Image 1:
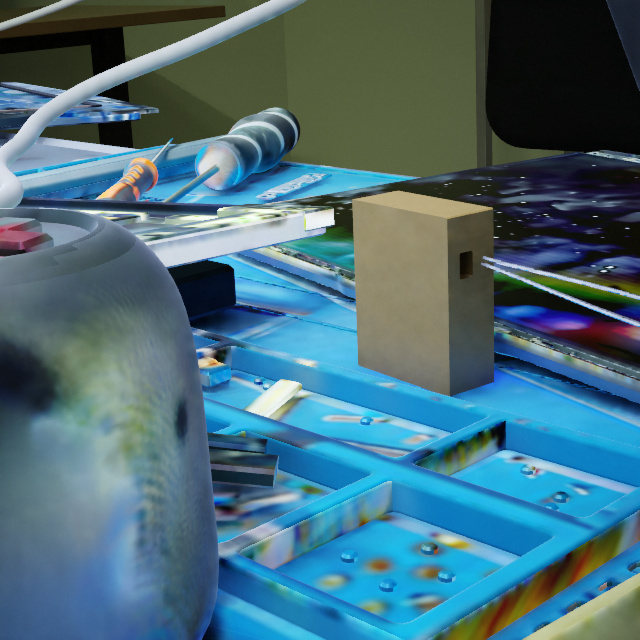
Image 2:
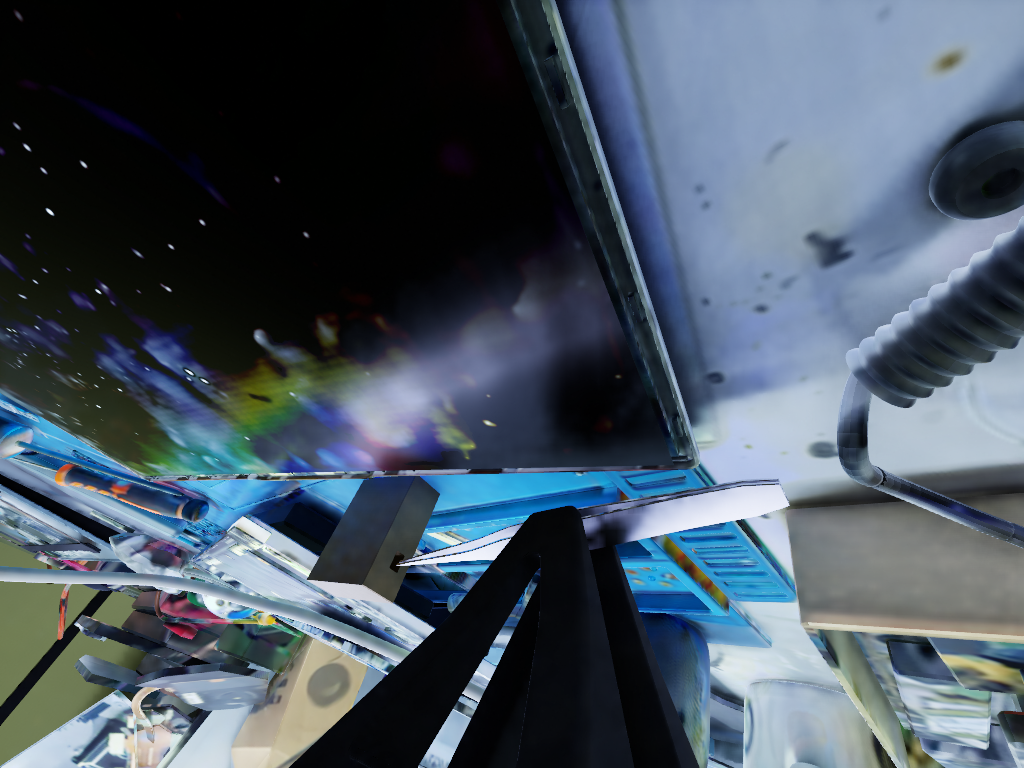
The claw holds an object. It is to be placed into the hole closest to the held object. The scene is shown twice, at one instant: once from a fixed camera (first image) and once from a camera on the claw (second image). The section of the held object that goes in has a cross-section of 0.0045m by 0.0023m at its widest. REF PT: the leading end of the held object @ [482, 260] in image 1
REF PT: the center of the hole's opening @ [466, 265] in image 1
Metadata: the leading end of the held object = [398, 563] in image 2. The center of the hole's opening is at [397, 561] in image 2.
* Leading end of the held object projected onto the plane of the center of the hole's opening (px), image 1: [471, 258]
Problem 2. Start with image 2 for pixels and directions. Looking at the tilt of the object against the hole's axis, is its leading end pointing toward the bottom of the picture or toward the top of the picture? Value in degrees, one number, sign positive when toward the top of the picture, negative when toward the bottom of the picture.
-8
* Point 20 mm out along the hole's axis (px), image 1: [528, 279]
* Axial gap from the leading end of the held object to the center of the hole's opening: 3.6 mm
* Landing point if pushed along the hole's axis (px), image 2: [392, 563]
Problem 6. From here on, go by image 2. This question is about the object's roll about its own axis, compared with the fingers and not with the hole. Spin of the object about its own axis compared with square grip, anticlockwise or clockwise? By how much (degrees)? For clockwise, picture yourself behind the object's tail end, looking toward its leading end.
15 deg clockwise
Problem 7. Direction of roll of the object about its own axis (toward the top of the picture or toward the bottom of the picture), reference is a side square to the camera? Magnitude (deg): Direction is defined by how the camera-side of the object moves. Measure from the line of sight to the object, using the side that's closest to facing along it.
36 deg down
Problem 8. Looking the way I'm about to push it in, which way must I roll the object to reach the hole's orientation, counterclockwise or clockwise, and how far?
Counterclockwise, 21°.
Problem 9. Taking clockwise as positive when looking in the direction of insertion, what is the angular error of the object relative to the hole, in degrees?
21°
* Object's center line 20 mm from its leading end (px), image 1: [551, 282]
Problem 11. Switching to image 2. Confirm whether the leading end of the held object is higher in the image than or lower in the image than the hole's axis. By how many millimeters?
0.5 mm lower
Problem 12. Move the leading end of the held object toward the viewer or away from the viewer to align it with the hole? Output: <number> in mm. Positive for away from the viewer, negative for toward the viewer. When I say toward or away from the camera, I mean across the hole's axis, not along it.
2.2
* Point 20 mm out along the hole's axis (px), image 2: [436, 563]
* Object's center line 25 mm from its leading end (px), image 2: [448, 554]
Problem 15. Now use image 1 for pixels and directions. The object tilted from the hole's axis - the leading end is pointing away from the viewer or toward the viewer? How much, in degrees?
7 deg toward
